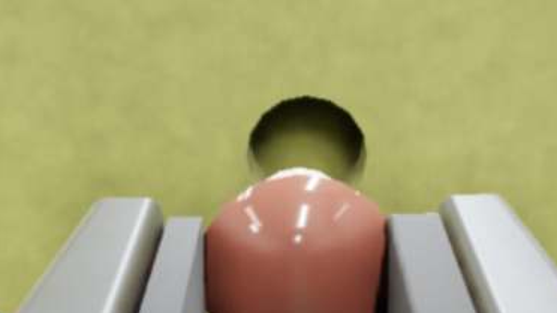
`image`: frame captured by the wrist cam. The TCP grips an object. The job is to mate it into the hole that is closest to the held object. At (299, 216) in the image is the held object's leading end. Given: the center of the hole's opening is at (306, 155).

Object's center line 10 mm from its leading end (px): (301, 279)
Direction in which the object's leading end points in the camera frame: [-0.04, -0.45, 0.89]
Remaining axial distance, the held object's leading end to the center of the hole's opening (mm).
Unclear from nearly end-on: probably 22 to 35 mm. A side view would help.
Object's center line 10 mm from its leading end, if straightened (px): (299, 263)
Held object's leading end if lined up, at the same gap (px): (308, 255)
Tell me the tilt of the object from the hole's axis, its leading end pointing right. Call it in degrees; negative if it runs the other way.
0
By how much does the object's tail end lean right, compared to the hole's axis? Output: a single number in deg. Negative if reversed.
0
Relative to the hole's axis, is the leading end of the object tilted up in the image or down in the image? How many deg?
Up, 6°
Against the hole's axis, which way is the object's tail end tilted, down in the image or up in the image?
Down
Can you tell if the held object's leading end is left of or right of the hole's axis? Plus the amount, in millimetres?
Left, 0.5 mm
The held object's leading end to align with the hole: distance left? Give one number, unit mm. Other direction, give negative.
-0.5
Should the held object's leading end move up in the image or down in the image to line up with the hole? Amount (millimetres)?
Down, 2.7 mm
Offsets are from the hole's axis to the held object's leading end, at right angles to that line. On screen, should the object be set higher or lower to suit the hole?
lower
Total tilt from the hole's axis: 6°
